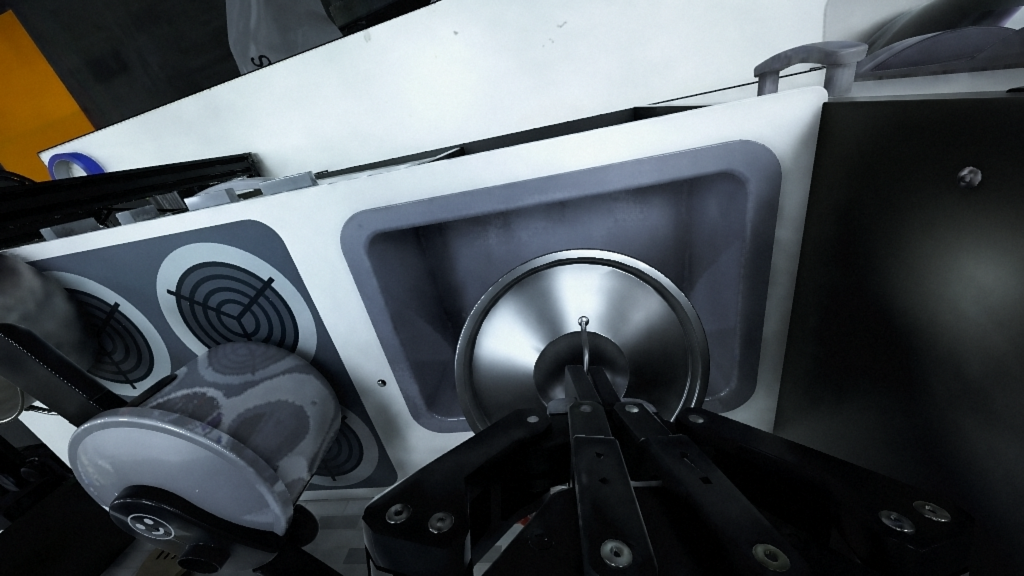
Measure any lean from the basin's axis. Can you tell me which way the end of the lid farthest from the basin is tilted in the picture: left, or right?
Right

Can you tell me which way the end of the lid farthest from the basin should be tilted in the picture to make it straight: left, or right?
Left

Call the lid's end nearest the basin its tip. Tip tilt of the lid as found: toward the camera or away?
As found, the tip is tilted 15° away from the camera.

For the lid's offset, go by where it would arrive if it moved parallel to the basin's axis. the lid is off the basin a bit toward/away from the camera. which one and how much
toward, 10.6 mm

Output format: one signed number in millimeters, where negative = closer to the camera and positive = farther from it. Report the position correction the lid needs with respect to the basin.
10.6

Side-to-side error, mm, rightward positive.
10.2 mm

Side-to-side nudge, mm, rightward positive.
-10.2 mm
